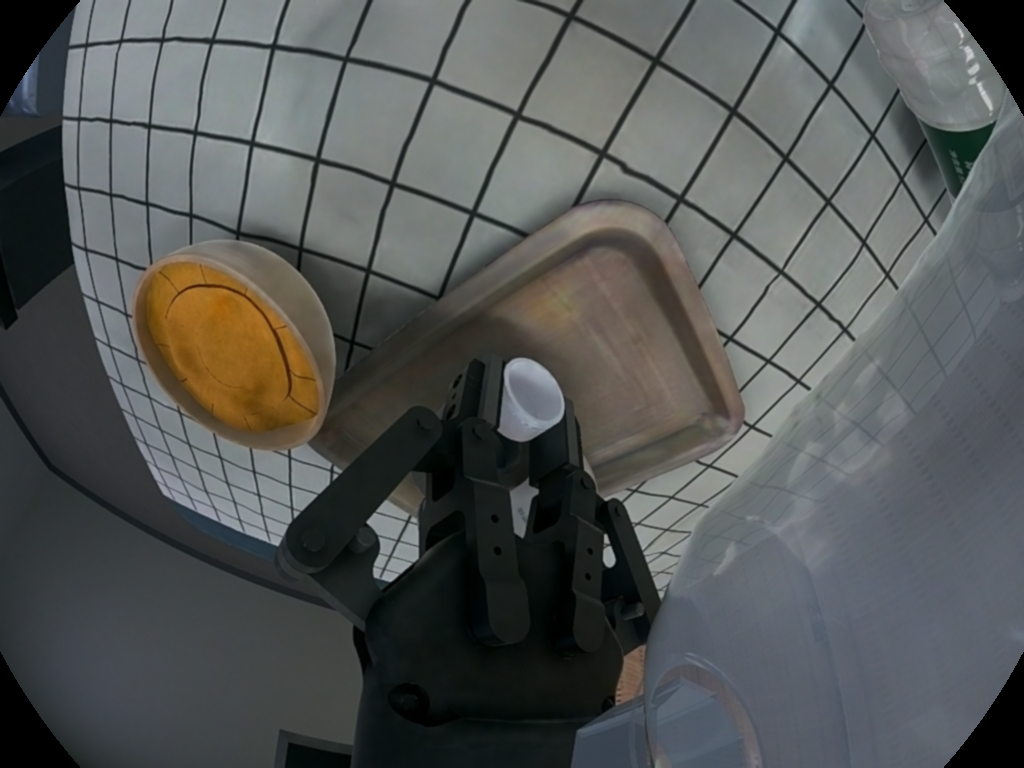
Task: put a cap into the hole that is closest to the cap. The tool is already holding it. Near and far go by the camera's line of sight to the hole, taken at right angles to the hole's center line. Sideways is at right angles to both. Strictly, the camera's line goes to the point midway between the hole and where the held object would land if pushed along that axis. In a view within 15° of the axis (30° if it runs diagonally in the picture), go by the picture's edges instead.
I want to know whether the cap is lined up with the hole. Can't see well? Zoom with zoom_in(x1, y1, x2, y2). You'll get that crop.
zoom_in(440, 370, 570, 500)
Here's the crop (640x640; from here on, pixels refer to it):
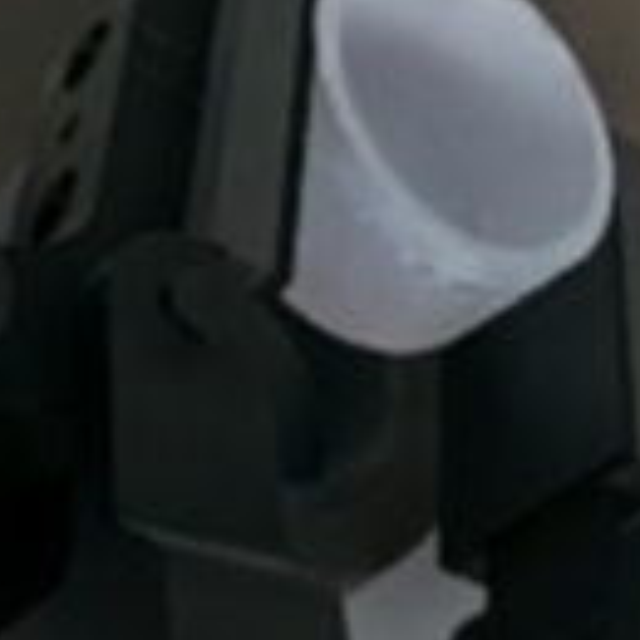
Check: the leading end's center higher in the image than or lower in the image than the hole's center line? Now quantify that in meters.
0.0028 m higher
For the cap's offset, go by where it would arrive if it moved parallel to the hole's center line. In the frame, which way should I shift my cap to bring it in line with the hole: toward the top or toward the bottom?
bottom
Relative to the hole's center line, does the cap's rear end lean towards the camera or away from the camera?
Towards
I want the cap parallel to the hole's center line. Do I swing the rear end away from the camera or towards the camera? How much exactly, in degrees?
6 deg away
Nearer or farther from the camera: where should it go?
nearer
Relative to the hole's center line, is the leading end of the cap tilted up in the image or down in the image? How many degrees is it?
4 deg up
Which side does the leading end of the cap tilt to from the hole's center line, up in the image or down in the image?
Up
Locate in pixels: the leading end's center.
[349, 194]
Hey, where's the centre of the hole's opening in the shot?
[249, 328]
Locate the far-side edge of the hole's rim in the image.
[328, 256]
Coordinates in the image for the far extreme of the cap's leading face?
[433, 121]
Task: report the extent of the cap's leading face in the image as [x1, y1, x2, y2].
[200, 41, 485, 358]
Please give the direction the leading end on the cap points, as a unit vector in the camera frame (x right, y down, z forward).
[-0.60, 0.49, 0.63]
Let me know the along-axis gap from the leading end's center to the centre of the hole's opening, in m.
0.0165
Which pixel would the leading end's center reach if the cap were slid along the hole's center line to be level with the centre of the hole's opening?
[239, 295]
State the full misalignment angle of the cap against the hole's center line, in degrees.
8
